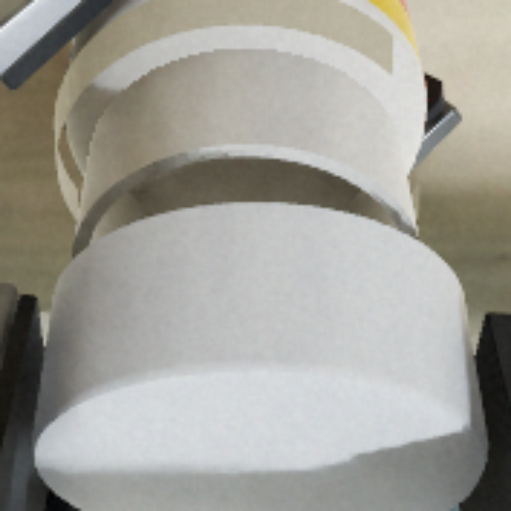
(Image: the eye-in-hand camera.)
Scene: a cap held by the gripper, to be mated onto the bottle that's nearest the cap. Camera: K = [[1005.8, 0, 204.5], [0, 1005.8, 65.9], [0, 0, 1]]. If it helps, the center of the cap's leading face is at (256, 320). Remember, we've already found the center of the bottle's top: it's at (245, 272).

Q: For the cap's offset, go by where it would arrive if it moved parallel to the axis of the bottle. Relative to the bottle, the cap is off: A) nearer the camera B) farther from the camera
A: B

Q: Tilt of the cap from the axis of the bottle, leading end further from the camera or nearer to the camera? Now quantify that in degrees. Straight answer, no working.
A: nearer, 8°
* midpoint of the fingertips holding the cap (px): (258, 378)
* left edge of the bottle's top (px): (70, 272)
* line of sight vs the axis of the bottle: 50°
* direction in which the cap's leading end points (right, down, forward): [0.03, -0.73, 0.68]
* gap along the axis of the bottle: 7.0 mm
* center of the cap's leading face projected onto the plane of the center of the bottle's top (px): (256, 277)
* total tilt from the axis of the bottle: 8°
